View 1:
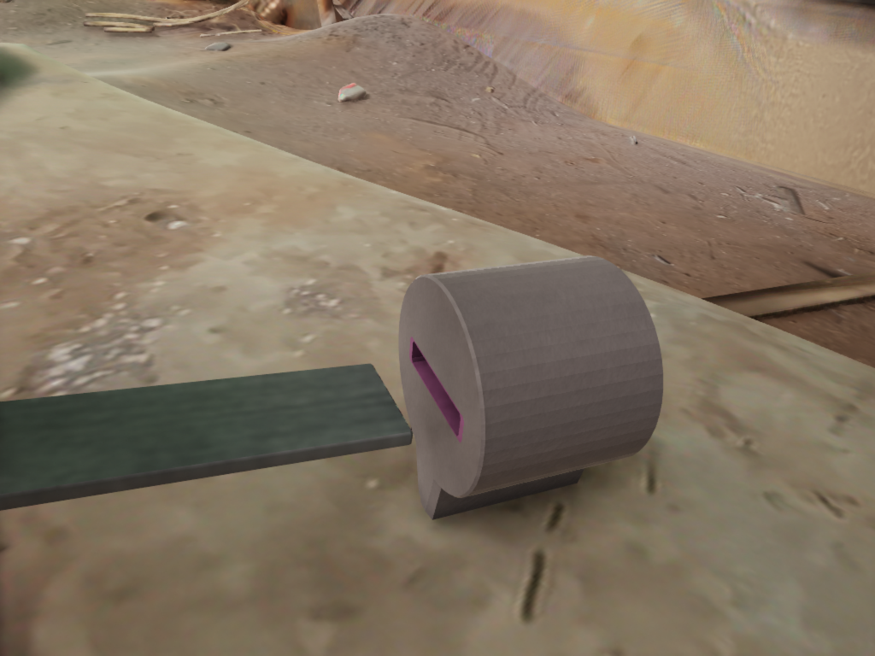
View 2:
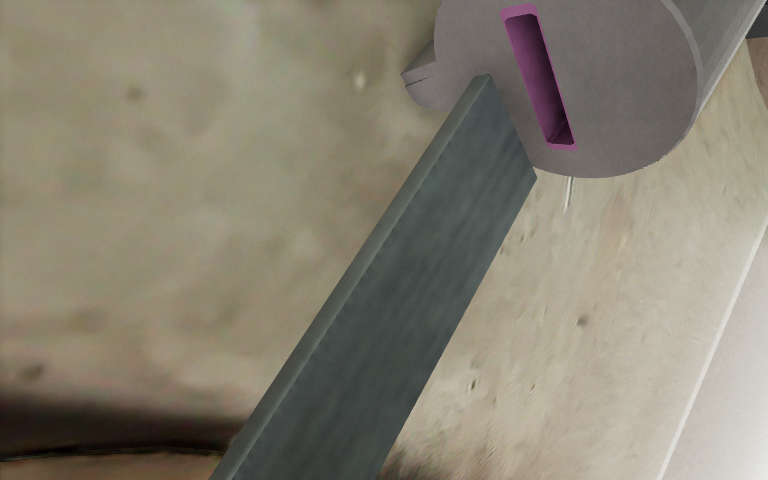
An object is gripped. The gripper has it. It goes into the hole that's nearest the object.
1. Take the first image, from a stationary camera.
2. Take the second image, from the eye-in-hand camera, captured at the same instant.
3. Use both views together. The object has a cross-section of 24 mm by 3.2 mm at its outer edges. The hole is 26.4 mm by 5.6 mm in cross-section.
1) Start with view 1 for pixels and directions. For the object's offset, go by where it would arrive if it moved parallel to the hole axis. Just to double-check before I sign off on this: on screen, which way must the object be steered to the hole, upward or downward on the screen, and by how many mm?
Upward, 2 mm

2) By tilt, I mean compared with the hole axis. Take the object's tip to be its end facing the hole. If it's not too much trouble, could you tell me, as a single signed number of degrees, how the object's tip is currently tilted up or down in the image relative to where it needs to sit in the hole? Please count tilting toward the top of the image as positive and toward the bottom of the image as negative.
-3°

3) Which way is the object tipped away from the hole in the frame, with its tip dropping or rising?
dropping

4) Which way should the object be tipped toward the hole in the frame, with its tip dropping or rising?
rising

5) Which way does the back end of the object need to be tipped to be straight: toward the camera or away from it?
The back end needs to be tipped away from the camera.

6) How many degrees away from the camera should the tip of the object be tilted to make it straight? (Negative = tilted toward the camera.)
-5°
